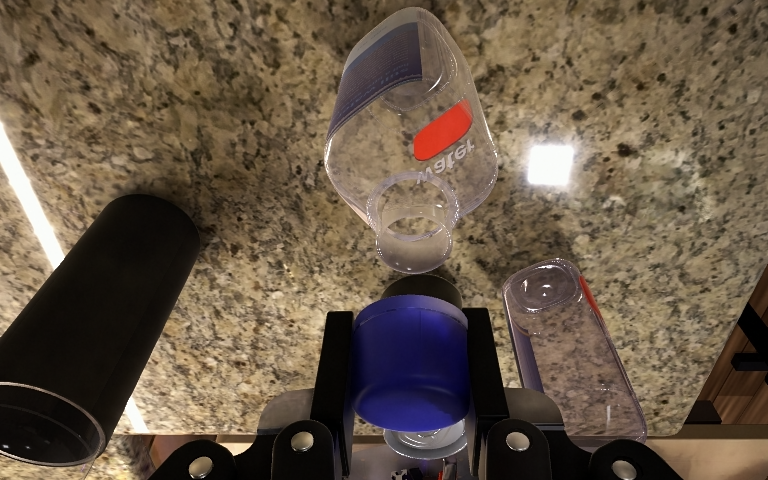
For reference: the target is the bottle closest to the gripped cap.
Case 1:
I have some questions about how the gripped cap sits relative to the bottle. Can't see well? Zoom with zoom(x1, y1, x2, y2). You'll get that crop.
zoom(180, 150, 510, 480)
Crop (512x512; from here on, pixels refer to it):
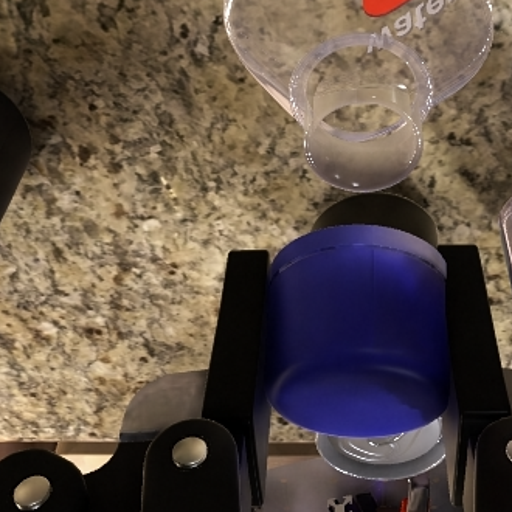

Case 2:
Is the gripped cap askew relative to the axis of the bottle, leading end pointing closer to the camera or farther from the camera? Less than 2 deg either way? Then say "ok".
closer

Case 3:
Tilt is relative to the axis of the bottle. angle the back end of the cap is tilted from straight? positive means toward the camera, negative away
-12°

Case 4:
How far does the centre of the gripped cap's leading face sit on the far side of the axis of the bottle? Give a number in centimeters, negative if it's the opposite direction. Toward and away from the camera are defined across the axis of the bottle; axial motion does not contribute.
0.0

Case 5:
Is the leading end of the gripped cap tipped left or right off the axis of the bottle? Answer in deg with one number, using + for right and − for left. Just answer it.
1
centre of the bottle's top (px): [363, 146]
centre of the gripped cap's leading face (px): [358, 275]
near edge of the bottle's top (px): [361, 95]
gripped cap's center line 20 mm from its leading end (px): [359, 385]
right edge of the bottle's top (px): [423, 144]
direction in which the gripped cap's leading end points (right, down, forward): [0.03, -0.75, 0.67]
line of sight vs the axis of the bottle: 37 deg
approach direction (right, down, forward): [0.02, -0.60, 0.80]
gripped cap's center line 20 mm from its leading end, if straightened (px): [361, 370]
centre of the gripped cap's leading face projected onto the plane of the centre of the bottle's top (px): [354, 144]
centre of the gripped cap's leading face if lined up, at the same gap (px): [368, 277]
